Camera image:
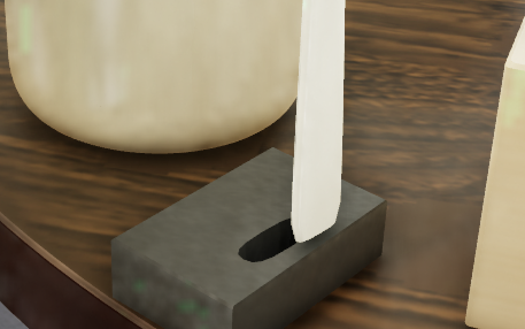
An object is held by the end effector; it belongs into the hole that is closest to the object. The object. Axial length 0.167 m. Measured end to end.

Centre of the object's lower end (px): (315, 230)
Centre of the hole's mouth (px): (277, 238)
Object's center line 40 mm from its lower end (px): (322, 48)
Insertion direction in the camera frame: [-0.07, 0.87, 0.49]
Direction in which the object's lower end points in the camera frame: [-0.04, 0.91, 0.41]
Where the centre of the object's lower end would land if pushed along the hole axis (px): (315, 238)
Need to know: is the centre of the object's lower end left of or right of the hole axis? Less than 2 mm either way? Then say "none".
Right
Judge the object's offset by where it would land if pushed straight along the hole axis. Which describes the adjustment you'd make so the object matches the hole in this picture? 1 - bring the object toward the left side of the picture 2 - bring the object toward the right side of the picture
1
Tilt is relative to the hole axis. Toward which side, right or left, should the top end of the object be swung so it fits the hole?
right
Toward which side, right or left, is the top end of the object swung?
left
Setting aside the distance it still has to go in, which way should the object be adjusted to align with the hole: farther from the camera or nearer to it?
Nearer
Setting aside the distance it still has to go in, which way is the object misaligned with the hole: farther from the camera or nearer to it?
Farther
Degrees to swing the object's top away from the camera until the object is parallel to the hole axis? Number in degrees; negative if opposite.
-5
